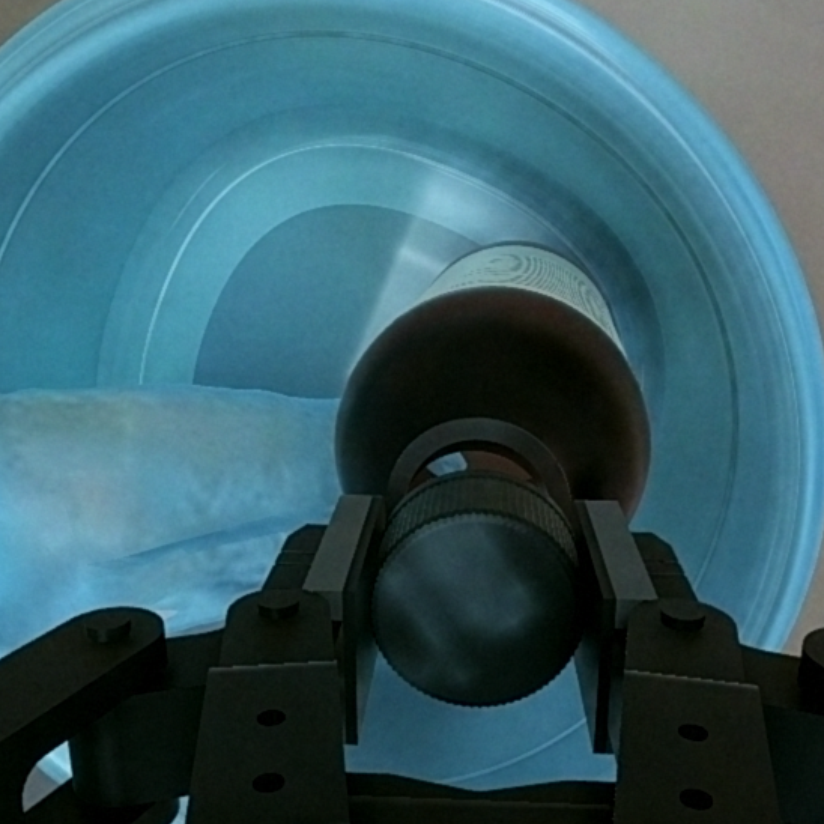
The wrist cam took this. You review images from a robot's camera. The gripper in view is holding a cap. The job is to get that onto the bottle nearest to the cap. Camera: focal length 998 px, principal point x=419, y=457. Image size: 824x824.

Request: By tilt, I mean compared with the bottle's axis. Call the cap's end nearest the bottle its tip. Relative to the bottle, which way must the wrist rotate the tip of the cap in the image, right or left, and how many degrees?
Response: Right, 4 degrees

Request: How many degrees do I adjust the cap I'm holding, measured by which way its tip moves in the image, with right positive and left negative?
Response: 4°

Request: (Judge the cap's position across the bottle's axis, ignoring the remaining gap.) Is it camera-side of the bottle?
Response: No.

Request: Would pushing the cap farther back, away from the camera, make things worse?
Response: Yes
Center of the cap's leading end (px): x=477, y=564
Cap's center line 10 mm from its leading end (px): x=476, y=591
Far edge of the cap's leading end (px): x=457, y=653
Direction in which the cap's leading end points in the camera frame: [0.06, -0.29, 0.96]
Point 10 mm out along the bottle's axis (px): x=472, y=529
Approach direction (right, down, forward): [0.13, -0.29, 0.95]
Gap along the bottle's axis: 20.7 mm
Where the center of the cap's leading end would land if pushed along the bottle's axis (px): x=486, y=517
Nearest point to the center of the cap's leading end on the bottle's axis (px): x=466, y=554
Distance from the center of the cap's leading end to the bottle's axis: 2.2 mm
